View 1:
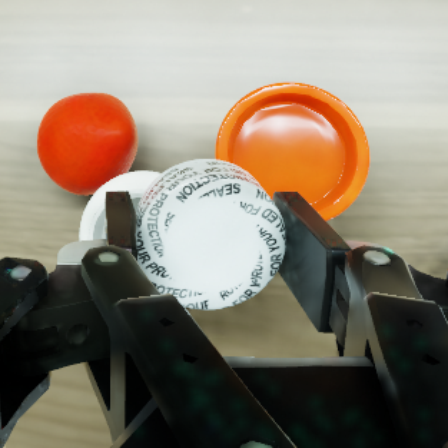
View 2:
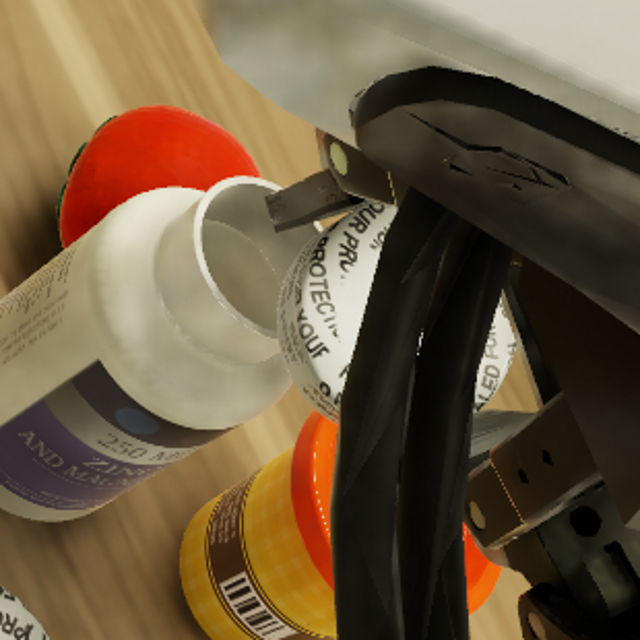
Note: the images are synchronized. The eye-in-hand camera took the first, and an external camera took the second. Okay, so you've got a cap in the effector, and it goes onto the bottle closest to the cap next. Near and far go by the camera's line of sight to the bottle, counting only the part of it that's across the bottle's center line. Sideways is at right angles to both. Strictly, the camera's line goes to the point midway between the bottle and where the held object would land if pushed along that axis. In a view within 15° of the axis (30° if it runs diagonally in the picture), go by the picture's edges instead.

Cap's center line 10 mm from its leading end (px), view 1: (208, 234)
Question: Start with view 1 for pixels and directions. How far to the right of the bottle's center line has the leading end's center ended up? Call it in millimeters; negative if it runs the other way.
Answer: +20
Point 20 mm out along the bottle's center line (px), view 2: (339, 209)
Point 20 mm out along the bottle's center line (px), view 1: (130, 244)
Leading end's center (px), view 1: (202, 218)
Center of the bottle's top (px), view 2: (269, 257)
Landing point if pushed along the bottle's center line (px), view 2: (348, 344)
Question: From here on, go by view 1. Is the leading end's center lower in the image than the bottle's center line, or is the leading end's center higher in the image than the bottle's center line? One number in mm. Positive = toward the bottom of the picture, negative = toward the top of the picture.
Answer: -7
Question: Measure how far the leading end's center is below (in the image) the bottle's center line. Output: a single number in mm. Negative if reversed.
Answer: -7
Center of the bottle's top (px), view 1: (137, 240)
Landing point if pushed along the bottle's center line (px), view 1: (202, 217)
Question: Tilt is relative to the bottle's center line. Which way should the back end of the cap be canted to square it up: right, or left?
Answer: It should be canted left.
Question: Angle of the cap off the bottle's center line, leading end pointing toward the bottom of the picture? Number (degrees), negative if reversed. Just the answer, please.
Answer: -26
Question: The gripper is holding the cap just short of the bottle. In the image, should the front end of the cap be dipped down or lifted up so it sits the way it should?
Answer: down
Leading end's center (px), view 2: (379, 325)
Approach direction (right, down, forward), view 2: [-0.67, 0.40, 0.62]
